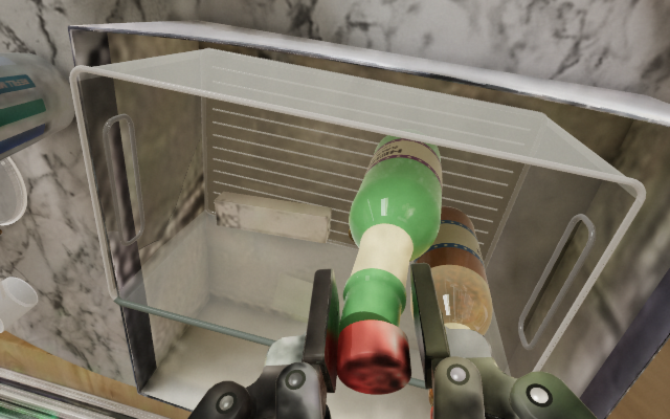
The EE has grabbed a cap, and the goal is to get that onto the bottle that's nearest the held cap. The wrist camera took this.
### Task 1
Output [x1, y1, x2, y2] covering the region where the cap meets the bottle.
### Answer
[310, 269, 460, 419]
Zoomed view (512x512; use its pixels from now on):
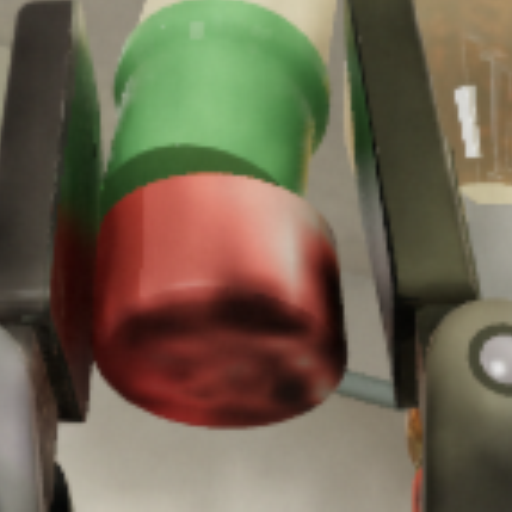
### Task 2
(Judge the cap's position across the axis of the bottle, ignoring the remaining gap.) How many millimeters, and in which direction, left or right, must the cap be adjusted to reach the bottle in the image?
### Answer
2 mm, left
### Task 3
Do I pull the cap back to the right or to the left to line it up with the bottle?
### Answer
left
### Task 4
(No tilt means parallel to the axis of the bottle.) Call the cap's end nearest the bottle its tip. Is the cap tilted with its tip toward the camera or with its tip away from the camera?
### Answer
It's tilted 9° with its tip toward the camera.
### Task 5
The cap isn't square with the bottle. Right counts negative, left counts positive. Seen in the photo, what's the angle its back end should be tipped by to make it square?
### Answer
7°
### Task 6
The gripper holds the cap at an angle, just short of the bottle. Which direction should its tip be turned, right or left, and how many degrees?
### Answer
Right, 7 degrees
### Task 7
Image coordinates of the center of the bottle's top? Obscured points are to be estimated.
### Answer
(198, 223)
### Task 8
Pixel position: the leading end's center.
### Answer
(216, 247)
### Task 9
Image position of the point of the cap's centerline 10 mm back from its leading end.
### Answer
(215, 338)
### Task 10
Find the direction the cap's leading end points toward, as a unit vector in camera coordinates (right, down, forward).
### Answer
[0.09, -0.60, 0.80]
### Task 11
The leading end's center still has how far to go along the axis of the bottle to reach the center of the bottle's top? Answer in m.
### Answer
0.003 m
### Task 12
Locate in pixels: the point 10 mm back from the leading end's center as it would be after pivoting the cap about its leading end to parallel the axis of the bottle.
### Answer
(204, 326)
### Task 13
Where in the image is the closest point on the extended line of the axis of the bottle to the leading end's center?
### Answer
(195, 242)
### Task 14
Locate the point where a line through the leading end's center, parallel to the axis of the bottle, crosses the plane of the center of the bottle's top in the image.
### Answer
(219, 229)
